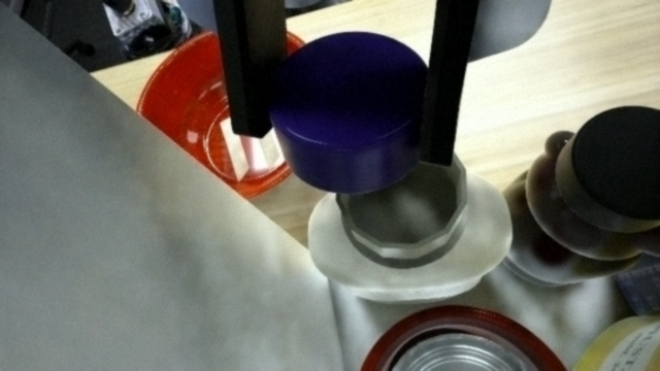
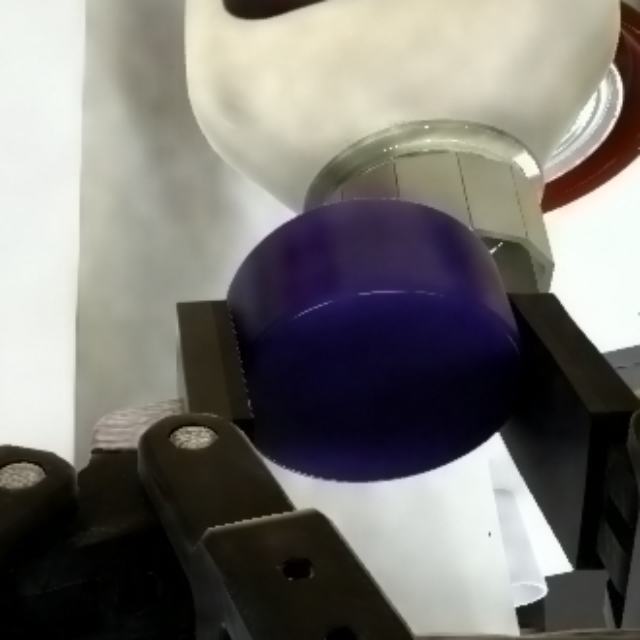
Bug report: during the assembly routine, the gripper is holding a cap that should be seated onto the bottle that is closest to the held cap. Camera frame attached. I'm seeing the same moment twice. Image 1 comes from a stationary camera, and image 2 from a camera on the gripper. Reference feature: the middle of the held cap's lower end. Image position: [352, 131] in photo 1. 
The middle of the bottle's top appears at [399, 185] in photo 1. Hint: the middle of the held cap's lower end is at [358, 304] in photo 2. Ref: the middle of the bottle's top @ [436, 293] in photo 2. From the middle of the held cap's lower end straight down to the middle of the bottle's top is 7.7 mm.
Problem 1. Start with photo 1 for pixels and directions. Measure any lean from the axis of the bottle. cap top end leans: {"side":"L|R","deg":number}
{"side":"R","deg":6}
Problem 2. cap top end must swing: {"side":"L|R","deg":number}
{"side":"L","deg":6}
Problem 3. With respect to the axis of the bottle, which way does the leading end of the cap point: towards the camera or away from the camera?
towards
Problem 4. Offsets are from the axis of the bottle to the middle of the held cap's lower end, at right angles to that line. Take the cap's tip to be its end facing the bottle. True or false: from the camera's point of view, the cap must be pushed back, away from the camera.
False
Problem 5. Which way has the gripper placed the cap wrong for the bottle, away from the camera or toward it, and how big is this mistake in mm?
Away from the camera, 15.6 mm.
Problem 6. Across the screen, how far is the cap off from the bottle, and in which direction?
9.2 mm to the left
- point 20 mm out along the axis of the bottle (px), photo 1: [396, 155]
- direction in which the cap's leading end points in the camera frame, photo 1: [0.13, 0.55, 0.83]
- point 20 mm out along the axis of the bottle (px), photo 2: [457, 409]
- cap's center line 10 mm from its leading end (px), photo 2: [369, 355]
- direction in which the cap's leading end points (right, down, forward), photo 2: [-0.03, -0.68, 0.73]
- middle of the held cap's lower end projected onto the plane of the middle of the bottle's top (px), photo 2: [352, 259]
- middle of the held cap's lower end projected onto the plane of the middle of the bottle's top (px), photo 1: [356, 143]
